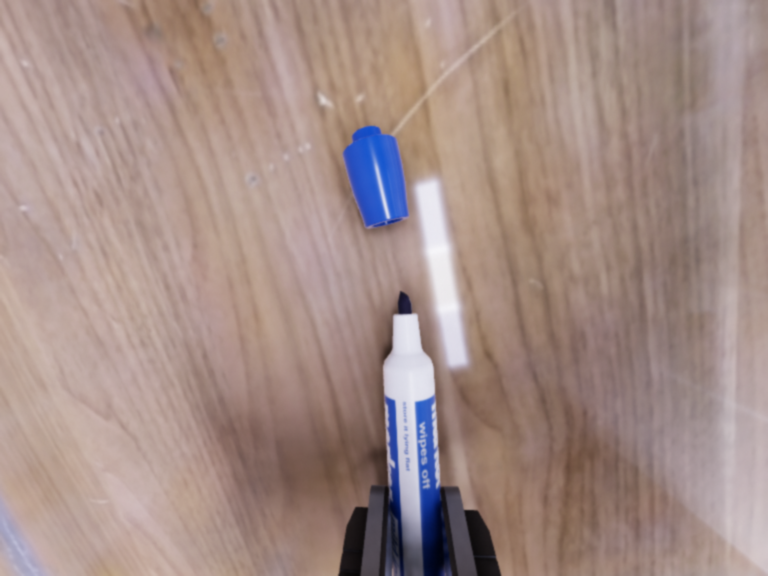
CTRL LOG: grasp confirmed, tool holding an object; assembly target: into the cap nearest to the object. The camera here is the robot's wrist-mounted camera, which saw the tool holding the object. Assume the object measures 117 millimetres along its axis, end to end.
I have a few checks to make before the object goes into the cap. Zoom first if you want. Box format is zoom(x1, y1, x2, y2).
zoom(310, 170, 510, 370)
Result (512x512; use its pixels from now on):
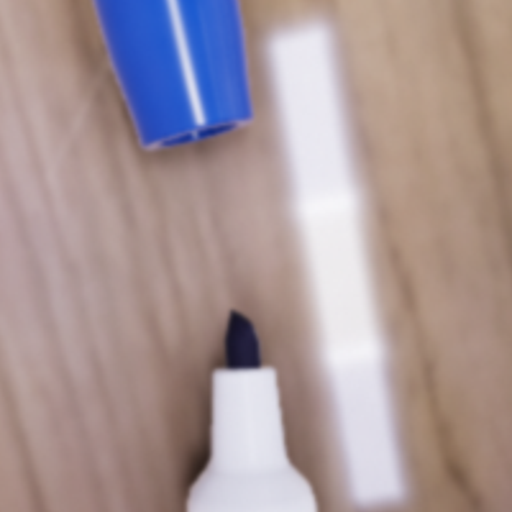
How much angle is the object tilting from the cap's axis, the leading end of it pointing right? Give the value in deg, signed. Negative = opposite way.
10
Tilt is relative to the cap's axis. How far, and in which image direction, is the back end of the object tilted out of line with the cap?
10° to the left
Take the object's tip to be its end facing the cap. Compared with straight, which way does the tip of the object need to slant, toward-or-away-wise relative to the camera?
Toward the camera
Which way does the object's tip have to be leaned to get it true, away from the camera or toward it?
Toward
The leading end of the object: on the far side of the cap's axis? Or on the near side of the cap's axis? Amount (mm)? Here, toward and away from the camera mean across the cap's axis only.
Unclear from this view: probably between 1.0 mm to the near side and 13.0 mm to the far side. I'd look again from closer, or from another side.
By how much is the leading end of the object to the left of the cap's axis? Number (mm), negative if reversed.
0.3
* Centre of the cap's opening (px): [197, 135]
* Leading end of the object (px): [236, 308]
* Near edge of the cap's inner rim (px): [197, 131]
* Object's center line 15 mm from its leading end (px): [242, 412]
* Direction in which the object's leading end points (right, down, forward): [-0.05, -1.00, 0.05]
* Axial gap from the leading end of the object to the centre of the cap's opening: 24.6 mm
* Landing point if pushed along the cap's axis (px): [196, 139]
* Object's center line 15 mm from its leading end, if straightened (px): [259, 404]
